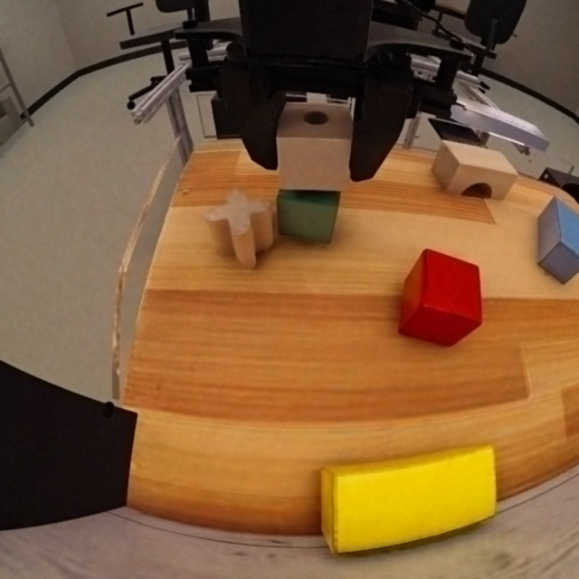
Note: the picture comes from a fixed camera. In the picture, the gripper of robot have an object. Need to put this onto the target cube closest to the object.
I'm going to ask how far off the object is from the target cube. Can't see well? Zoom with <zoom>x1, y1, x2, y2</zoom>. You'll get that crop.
<zoom>230, 110, 370, 250</zoom>
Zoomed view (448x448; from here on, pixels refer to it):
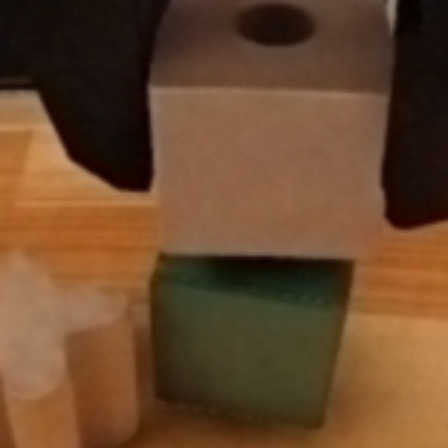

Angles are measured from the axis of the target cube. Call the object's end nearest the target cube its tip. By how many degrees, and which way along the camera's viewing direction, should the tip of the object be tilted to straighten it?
6° toward the camera

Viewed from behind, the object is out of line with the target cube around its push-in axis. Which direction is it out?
Counterclockwise

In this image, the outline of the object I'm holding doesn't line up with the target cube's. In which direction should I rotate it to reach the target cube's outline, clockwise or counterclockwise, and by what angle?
Clockwise, 10°.

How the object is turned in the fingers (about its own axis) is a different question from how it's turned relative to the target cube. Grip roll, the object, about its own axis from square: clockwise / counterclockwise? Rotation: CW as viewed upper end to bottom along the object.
Counterclockwise

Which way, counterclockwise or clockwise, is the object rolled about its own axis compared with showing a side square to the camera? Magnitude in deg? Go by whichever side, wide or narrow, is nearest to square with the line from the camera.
Counterclockwise, 2°

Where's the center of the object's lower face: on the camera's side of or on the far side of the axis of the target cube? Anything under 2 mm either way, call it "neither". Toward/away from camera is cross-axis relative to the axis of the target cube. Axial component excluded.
neither

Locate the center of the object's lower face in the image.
[268, 189]

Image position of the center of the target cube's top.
[263, 229]

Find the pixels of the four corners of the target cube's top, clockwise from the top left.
[192, 164], [365, 191], [346, 309], [147, 275]

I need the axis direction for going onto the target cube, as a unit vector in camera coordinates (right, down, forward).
[-0.01, 0.50, 0.87]

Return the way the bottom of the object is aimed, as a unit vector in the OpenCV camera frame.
[0.03, 0.41, 0.91]

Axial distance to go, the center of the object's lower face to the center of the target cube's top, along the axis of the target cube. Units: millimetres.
7 mm

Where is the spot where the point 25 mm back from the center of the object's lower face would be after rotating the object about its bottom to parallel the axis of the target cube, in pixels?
[280, 42]

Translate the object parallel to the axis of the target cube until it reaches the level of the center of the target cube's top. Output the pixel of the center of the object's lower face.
[265, 226]
